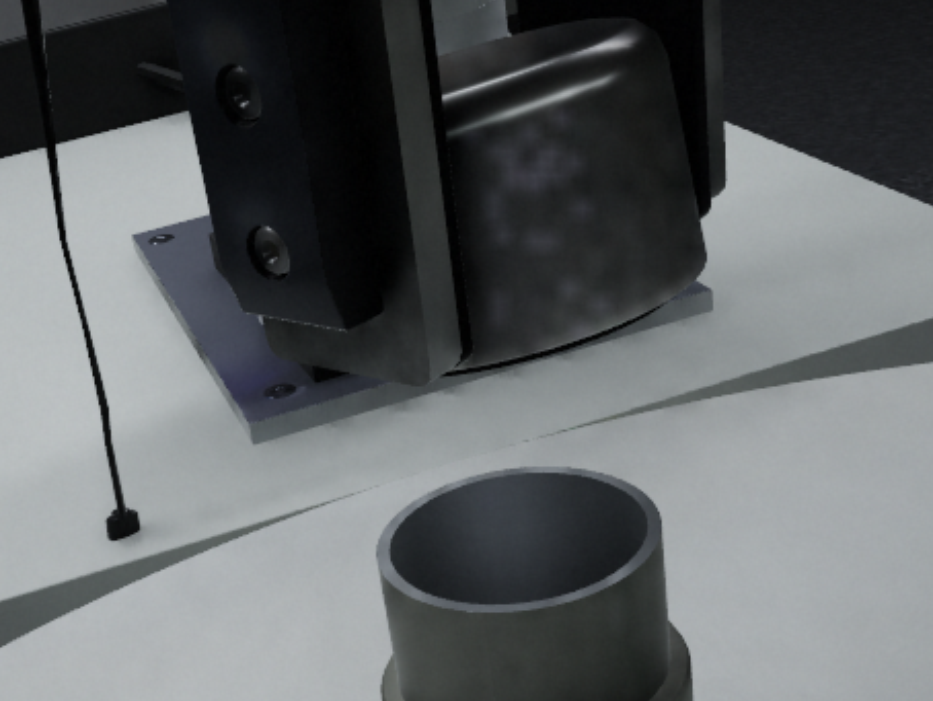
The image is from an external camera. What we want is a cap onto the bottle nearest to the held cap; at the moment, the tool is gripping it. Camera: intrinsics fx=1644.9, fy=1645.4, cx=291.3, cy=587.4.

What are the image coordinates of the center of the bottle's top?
(516, 533)

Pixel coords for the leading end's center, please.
(520, 317)

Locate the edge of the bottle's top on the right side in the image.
(662, 516)

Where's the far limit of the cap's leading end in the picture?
(517, 274)

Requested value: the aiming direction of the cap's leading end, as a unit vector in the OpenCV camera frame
[0.29, 0.89, 0.36]

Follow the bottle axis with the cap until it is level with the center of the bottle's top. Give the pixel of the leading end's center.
(544, 527)

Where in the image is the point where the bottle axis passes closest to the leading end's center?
(491, 324)

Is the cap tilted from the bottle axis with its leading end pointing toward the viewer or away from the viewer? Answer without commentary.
toward

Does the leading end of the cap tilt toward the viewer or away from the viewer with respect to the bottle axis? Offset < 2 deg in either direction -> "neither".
toward

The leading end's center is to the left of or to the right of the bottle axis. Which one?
right

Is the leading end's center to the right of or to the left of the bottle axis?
right

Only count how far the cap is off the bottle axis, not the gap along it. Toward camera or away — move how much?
0.8 mm toward the camera.

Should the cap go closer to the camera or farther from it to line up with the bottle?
Closer
